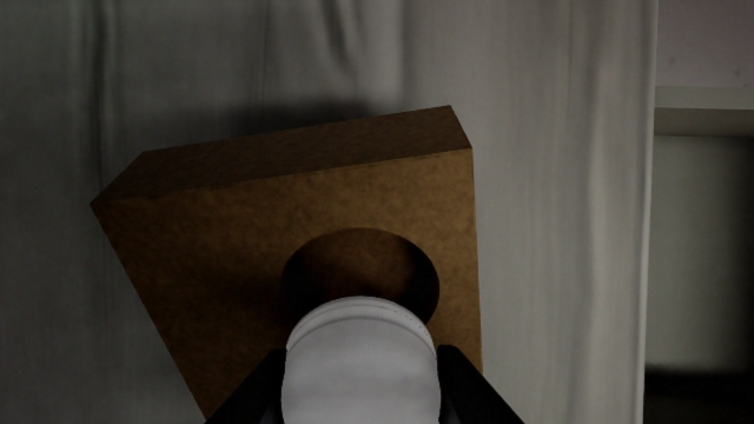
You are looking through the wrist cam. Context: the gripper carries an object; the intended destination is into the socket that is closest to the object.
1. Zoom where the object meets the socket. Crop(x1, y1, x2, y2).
crop(290, 114, 600, 424)
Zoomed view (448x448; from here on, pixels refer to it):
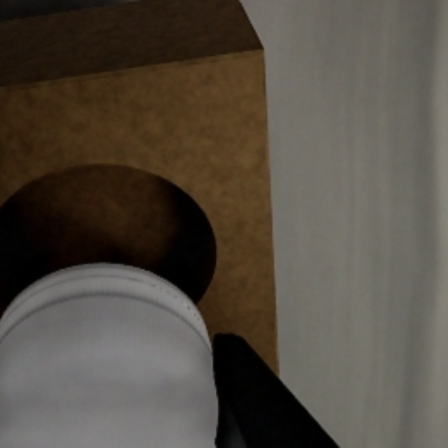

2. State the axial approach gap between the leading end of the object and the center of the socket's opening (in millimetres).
8.8 mm

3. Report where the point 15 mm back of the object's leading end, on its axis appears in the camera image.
(101, 431)

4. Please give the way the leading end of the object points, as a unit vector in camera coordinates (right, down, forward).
[-0.03, -0.41, 0.91]

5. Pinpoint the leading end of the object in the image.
(101, 351)

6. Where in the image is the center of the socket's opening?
(100, 261)

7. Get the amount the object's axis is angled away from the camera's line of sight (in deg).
41.6°

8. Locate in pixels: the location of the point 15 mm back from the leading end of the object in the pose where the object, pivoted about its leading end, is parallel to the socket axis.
(101, 440)

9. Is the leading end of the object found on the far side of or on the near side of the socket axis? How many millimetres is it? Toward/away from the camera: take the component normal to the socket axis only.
far side, 10.1 mm

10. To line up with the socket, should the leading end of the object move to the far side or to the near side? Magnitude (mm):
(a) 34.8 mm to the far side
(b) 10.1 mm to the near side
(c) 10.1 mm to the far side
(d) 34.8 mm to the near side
b

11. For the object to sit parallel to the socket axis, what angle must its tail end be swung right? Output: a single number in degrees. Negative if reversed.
-0.2

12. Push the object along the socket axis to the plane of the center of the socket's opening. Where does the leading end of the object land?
(102, 309)

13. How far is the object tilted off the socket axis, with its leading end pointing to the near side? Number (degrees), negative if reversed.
-6.5

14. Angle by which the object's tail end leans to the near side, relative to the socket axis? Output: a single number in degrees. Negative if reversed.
6.5
